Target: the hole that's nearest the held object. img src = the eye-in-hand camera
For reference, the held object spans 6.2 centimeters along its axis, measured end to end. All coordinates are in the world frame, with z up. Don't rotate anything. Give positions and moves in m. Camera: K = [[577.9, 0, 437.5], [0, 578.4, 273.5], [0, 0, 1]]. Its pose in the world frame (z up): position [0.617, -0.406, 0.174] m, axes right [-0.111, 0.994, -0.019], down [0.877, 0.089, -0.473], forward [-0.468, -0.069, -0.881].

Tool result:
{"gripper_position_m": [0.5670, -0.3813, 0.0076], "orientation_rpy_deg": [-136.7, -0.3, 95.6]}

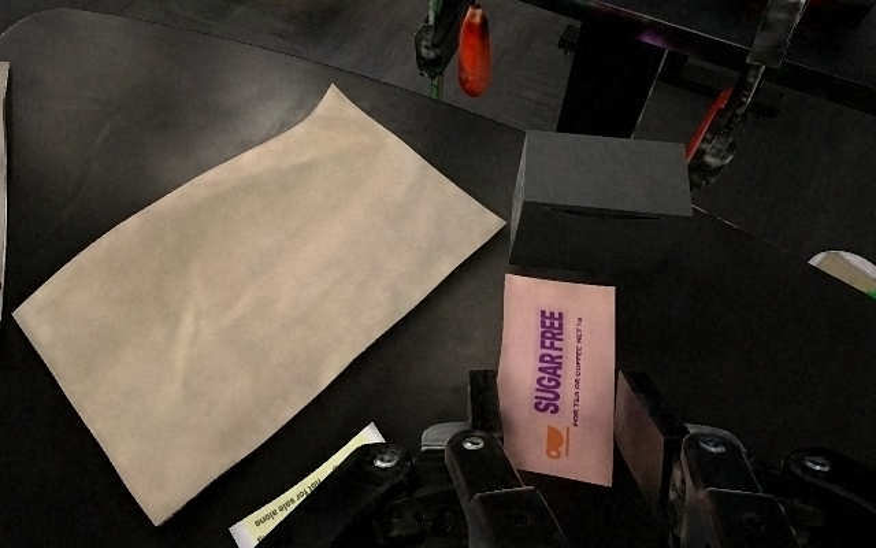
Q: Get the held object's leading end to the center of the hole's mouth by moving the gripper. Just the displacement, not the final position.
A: [-0.0240, 0.0137, 0.0040]
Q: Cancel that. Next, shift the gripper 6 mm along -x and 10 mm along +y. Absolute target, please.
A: [0.5610, -0.3713, 0.0076]
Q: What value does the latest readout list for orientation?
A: [-136.7, -0.3, 95.6]
